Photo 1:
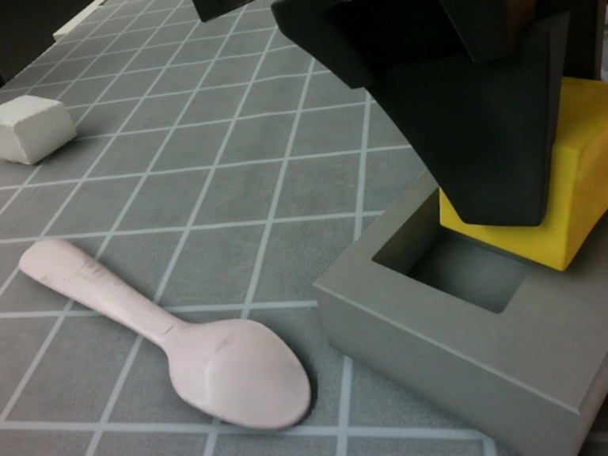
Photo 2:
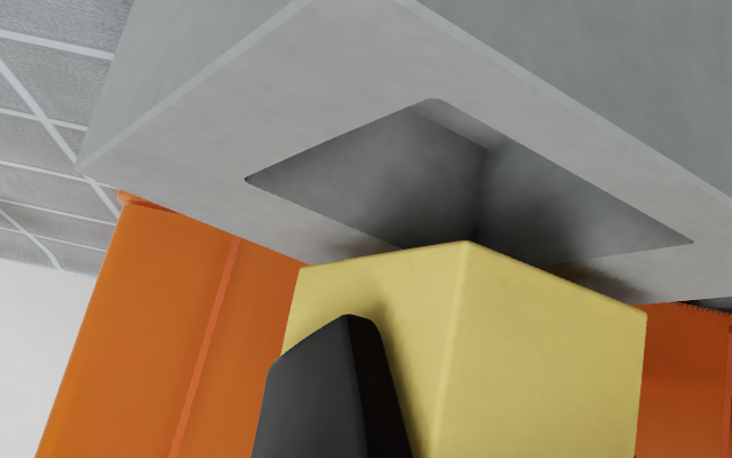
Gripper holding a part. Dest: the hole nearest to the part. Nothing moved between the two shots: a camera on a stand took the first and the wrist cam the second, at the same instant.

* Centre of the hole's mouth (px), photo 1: (464, 242)
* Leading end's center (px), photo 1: (526, 215)
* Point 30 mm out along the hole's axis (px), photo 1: (463, 155)
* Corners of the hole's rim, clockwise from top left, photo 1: (437, 187), (562, 223), (499, 315), (368, 260)
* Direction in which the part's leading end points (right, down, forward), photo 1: [0.16, 0.78, 0.60]
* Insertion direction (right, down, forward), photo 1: [0.20, 0.75, 0.63]
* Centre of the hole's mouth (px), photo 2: (452, 209)
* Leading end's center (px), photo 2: (466, 287)
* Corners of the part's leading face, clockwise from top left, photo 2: (298, 265), (465, 236), (649, 311), (467, 321)
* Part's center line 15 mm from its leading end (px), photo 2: (451, 395)
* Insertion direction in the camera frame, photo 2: [0.22, -0.92, 0.31]
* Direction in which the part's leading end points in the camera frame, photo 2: [0.17, -0.95, 0.27]
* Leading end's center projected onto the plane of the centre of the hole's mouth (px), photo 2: (472, 258)
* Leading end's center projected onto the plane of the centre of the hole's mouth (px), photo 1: (525, 226)
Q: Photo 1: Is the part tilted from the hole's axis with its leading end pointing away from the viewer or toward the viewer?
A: Toward
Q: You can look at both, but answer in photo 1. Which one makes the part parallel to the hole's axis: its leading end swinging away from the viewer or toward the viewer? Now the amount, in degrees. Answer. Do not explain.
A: Away, 3°
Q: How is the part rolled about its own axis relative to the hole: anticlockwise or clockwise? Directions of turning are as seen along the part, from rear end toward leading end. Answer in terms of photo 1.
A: Clockwise
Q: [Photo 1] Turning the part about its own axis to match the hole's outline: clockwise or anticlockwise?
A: Anticlockwise
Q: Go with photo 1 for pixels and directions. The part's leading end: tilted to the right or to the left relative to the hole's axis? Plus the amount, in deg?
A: Left, 2°
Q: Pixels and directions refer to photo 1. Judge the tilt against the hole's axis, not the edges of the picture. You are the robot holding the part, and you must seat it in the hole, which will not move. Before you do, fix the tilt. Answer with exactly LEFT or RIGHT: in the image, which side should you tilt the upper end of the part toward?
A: LEFT
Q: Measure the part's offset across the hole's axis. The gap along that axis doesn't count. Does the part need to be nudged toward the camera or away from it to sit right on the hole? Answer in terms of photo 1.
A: Toward it
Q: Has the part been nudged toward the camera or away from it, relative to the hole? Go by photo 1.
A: Away from it
